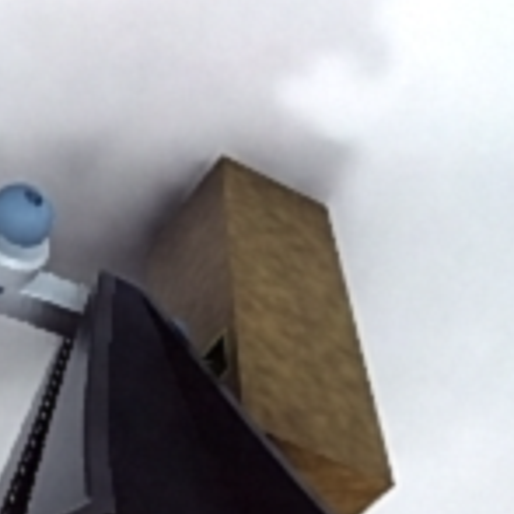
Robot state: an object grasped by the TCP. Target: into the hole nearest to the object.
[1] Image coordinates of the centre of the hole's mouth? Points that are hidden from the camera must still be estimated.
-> (214, 363)

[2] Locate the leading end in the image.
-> (179, 350)

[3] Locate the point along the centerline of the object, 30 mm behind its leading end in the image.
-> (15, 284)

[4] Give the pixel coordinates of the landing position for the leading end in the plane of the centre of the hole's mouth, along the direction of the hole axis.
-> (208, 363)

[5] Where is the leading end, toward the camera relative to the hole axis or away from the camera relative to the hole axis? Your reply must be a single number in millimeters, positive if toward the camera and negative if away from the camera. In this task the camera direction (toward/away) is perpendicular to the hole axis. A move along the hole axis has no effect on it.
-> -1.9

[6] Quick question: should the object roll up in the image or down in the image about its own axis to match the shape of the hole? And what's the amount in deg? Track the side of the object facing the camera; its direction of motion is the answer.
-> Hard to tell from this view: probably between 10 degrees up and 28 degrees down. I'd look again from closer, or from another side.

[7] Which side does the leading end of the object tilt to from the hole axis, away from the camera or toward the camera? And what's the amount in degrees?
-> Away, 3 degrees

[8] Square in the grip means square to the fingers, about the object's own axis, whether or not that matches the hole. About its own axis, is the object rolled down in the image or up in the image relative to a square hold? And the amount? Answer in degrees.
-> Unclear from this view: somewhere between 6 degrees up and 32 degrees down. I'd look again from closer, or from another side.

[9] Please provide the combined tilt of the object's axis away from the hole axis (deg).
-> 3 degrees
